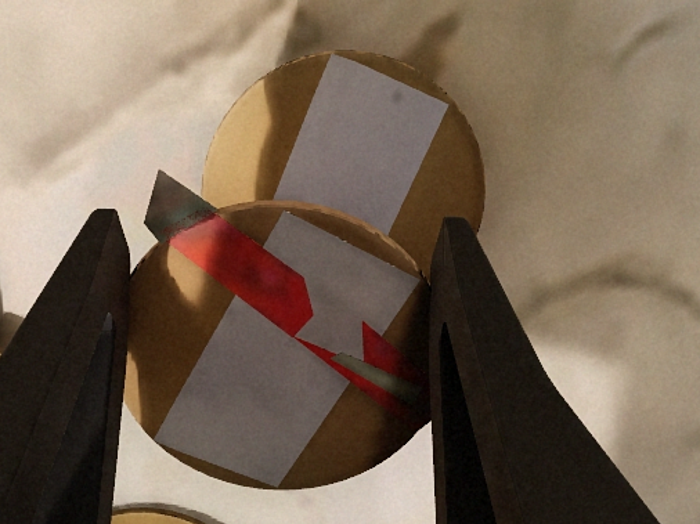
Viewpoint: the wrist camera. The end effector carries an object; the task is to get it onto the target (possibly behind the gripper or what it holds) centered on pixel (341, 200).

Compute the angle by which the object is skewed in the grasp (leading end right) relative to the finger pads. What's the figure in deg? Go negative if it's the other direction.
0

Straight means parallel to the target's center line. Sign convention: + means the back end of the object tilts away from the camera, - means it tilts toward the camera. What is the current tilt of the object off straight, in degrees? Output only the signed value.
+8

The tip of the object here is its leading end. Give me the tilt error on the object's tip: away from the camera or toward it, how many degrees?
Toward the camera, 8°

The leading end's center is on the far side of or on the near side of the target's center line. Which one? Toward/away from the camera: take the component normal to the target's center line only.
Far side

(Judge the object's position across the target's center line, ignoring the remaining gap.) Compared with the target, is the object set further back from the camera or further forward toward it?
Further back
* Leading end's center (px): [278, 356]
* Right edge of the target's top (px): [485, 200]

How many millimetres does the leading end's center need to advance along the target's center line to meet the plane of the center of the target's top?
Hard to tell from nearly end-on: about 28 to 46 mm. A look from the side would help.
